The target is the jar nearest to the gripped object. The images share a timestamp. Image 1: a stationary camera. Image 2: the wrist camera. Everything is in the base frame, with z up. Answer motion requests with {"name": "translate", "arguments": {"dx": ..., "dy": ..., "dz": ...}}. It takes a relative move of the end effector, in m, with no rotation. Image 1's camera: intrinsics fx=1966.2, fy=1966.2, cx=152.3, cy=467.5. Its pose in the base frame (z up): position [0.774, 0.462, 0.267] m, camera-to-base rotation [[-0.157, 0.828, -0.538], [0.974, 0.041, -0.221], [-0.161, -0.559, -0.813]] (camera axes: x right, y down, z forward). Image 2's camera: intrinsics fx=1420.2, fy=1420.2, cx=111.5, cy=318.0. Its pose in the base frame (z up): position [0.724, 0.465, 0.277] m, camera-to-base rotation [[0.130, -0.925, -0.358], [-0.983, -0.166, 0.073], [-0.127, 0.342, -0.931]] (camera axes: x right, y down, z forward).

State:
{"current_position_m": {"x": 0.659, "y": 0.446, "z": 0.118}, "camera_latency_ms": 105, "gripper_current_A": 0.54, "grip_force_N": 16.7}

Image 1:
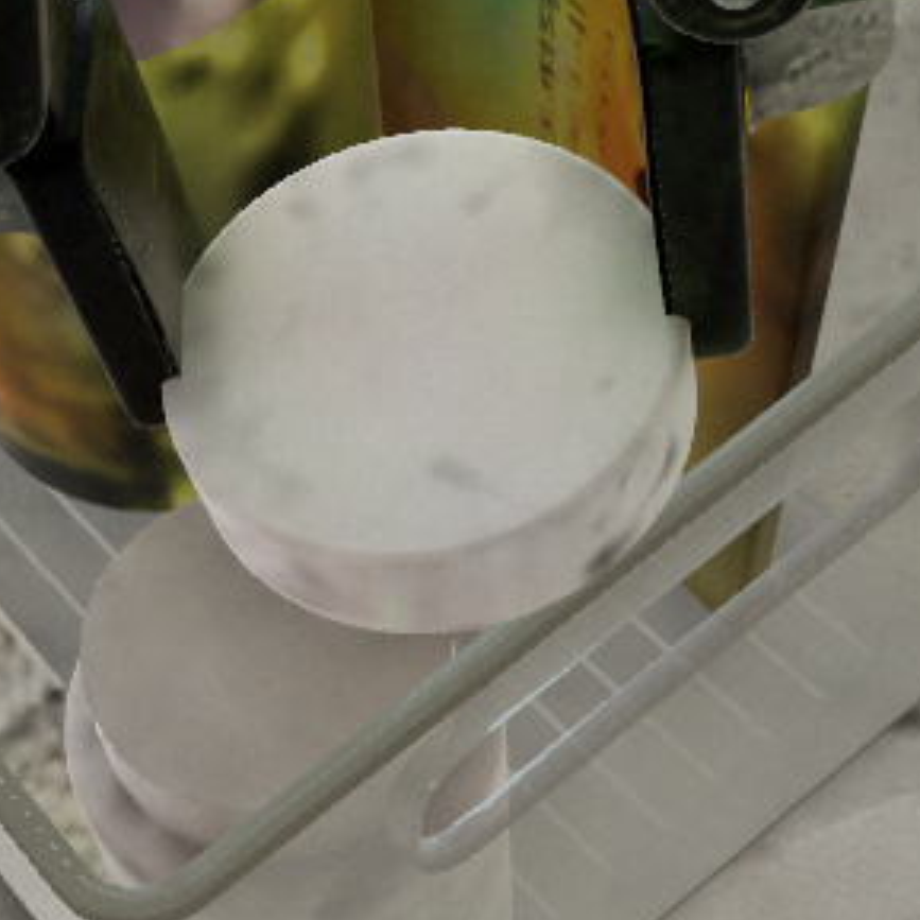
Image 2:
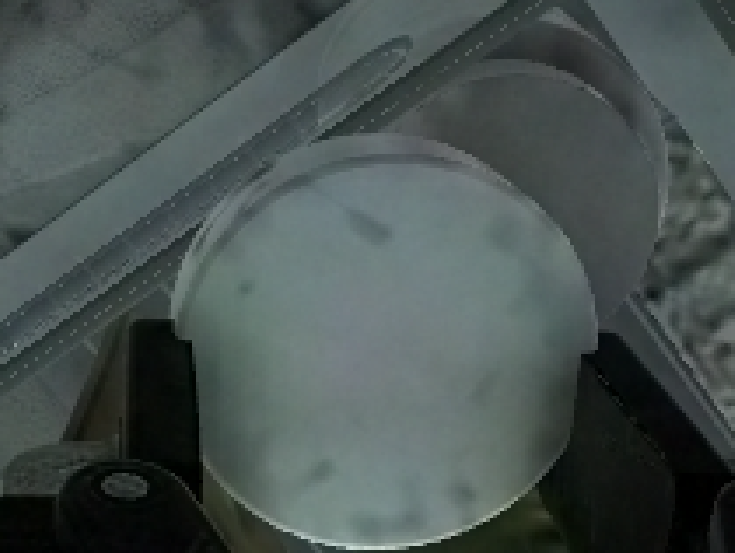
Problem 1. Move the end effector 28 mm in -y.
{"name": "translate", "arguments": {"dx": 0.000, "dy": -0.028, "dz": 0.000}}

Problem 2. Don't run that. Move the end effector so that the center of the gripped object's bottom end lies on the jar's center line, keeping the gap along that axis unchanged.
{"name": "translate", "arguments": {"dx": 0.006, "dy": -0.020, "dz": 0.000}}

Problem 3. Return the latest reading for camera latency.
105 ms
